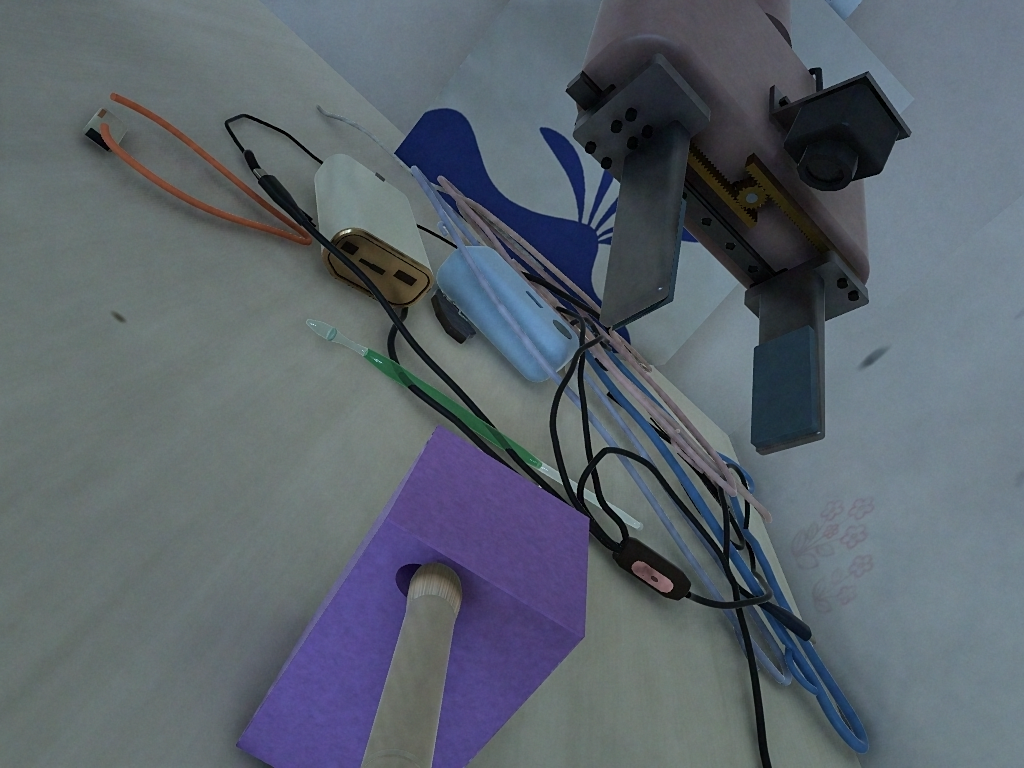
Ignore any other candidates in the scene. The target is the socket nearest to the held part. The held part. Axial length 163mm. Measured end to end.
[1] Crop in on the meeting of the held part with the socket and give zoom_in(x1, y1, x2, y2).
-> zoom_in(260, 480, 530, 750)
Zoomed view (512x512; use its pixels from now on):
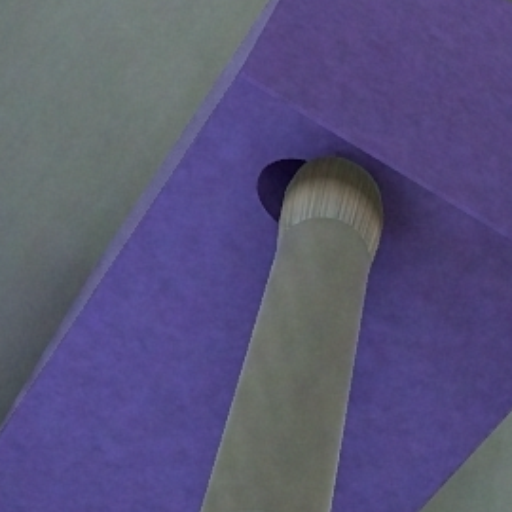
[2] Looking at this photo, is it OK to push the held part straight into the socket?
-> Not yet. Swing the held part's rear end 4.0 degrees left and 9.0 degrees away from the camera, pivoting on its leading end. Shift the held part 2.6 mm left and 4.3 mm away from the camera. Then slide it straight in.
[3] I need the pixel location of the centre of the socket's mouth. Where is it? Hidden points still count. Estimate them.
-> (306, 199)
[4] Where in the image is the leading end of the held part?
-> (340, 182)
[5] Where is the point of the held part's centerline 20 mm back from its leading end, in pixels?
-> (312, 306)
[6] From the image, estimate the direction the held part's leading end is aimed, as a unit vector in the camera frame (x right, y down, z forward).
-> [0.01, -0.25, 0.97]
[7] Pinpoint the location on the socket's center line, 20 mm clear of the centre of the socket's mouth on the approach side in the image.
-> (247, 344)
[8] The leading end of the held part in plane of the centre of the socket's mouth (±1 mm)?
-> Yes
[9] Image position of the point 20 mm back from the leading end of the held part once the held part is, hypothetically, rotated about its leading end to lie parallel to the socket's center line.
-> (286, 328)
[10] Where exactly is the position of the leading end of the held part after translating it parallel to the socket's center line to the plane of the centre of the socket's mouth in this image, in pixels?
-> (342, 177)
